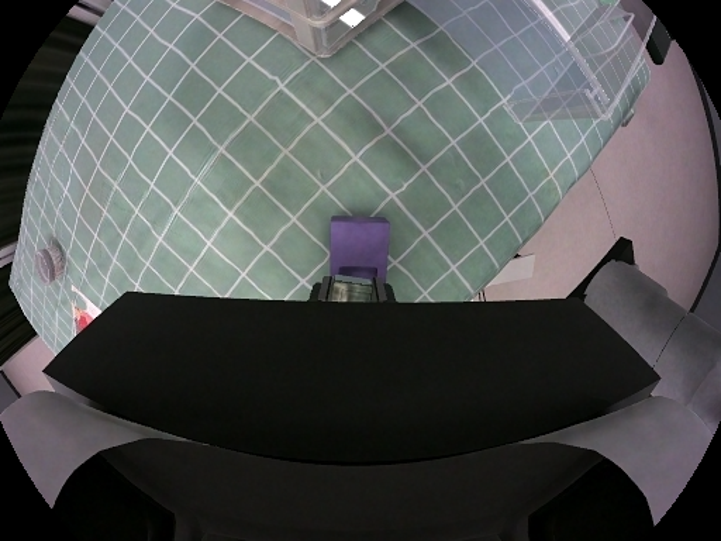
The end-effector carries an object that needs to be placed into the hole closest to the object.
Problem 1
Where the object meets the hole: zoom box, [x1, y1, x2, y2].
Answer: [280, 220, 430, 370]
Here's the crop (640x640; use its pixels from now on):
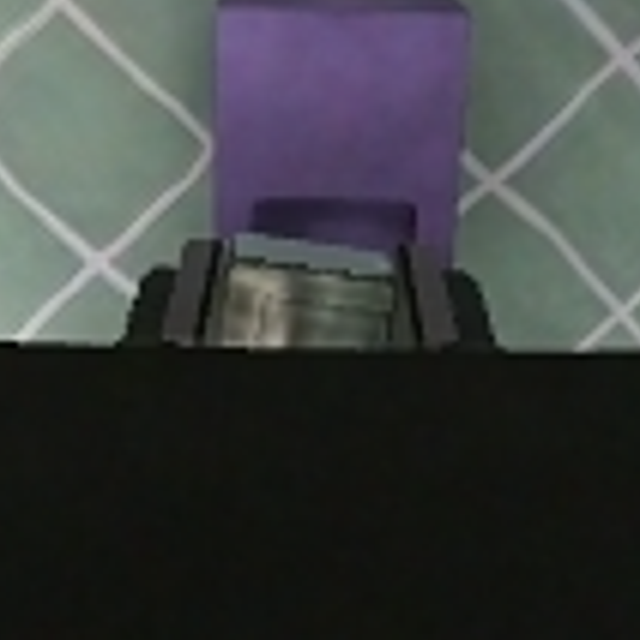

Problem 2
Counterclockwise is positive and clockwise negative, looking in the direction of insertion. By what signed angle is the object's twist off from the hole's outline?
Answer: -8°

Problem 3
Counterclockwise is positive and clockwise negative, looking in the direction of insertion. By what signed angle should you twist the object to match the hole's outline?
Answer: +8°

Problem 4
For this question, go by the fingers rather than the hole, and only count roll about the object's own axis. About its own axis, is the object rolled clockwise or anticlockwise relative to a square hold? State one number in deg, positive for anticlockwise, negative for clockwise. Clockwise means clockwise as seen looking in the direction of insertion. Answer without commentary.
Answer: -8

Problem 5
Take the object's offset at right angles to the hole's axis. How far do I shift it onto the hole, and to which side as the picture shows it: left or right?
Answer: 7 mm to the right

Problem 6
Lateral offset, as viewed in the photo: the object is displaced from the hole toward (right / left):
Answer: Left

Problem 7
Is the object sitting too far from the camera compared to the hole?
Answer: Yes

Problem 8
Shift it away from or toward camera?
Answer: Toward

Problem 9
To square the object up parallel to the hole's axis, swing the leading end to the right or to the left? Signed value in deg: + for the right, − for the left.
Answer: 1

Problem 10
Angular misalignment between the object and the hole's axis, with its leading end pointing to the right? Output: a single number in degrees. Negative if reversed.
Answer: -1

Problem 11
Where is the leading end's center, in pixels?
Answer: (301, 295)

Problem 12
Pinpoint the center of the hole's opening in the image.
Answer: (332, 255)

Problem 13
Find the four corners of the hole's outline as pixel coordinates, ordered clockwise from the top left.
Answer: (250, 198), (417, 200), (410, 310), (249, 309)

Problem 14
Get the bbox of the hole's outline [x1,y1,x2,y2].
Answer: [249, 198, 417, 310]

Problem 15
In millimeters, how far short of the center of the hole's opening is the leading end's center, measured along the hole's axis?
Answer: Can't tell exactly at this size: about 0 to 16 mm. A closer look would help.

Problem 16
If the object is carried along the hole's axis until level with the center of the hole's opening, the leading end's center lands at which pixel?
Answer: (299, 271)
